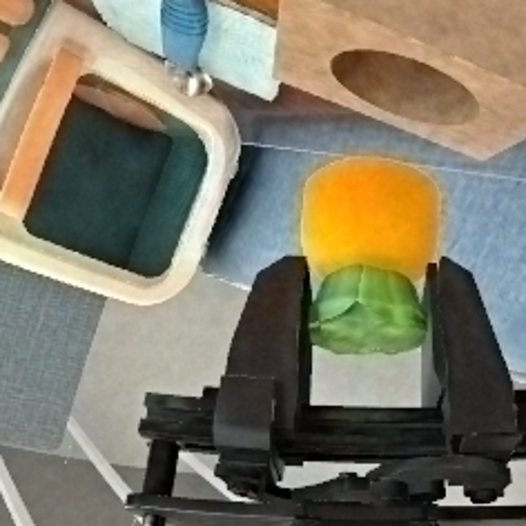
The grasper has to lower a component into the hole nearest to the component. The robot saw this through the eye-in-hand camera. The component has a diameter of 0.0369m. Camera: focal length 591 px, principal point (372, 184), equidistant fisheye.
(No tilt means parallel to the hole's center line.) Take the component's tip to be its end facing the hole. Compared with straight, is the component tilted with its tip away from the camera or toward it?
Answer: It's tilted with its tip away from the camera.
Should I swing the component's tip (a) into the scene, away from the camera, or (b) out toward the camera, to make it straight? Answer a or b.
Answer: b
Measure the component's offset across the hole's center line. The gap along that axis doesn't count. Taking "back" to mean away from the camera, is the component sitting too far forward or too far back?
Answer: too far back
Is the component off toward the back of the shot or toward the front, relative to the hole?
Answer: Toward the back
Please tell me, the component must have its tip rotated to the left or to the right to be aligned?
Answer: To the right.
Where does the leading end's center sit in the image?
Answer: (372, 190)
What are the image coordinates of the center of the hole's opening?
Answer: (404, 90)
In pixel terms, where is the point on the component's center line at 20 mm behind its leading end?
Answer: (368, 258)
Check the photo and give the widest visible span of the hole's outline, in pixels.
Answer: 158
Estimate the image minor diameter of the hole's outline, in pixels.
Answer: 58
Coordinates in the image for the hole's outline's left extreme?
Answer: (330, 65)
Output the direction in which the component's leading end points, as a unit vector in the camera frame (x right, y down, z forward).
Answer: [0.05, -0.87, 0.50]
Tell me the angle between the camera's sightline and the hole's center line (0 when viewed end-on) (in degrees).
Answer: 68
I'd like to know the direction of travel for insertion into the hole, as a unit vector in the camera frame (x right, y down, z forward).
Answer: [0.32, -0.92, 0.21]
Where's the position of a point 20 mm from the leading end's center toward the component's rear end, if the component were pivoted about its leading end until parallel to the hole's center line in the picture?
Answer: (348, 259)
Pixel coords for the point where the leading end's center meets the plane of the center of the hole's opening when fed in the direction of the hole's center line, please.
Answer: (401, 107)
